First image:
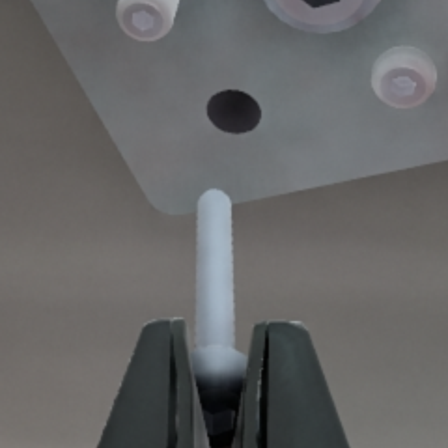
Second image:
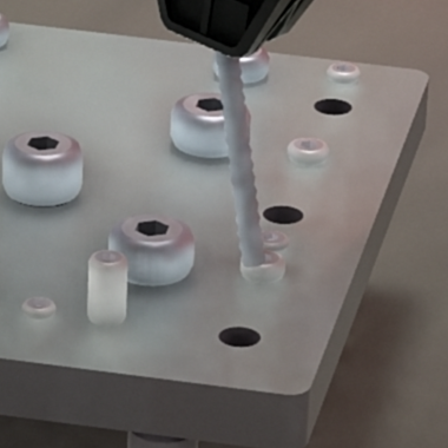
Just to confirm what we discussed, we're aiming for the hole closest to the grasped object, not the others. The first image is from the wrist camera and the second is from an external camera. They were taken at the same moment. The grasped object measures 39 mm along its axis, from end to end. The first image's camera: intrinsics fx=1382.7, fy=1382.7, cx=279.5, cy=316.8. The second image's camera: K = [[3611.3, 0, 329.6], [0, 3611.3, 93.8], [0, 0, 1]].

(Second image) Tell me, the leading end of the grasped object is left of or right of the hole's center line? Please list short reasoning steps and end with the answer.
Leading end at (253, 264), hole at (239, 337)
Gap along the axis ≈ 12.3 mm
Pushed straight in, it lands at (250, 342)
Its miss has a component of 10.8 px right
Scale that way ≈ 7.08 px/mm
Offset = 10.8 / 7.08 = 1.5 mm
=> right
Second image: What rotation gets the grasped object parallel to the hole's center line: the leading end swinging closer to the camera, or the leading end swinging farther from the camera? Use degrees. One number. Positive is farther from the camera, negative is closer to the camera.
16
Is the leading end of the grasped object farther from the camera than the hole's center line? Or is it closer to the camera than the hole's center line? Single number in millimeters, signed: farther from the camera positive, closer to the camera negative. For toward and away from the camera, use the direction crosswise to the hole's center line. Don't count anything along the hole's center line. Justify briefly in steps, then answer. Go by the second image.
The second image: leading end at (253, 264), hole at (239, 337)
The first image: leading end at (214, 201), hole at (233, 112)
Let g be the gap along the axis, d the offset away from the second image's camera, and s the offset to the right in the second image
s ≈ 1.5 mm
In the second image it looks 10.1 mm out along the axis: 0.88 g + 0.48 d = 10.1
In the first image it looks 9.3 mm out along the axis: 0.63 g - 0.52 d + 0.58 s = 9.3
Solving: g = 12.2 mm, d = -1.4 mm
=> -1.4
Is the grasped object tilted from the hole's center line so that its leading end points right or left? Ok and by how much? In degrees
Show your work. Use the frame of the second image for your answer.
Leading end at (253, 264)
20 mm back along its center line: (236, 124)
If it were straight, that would be at (260, 135)
The difference has a component of 24.6 px left
At about 7.24 px/mm, that's 24.6 / 7.24 = 3.4 mm
Its back end leans asin(3.4 / 20) = 10° that way, so its leading end points right
=> 10° right
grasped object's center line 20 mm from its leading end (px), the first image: (214, 297)
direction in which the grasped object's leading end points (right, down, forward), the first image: [-0.04, -0.50, 0.86]
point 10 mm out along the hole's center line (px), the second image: (242, 274)
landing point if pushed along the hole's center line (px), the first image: (230, 126)
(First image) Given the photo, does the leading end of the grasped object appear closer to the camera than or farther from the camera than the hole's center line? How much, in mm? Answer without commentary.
2.0 mm farther
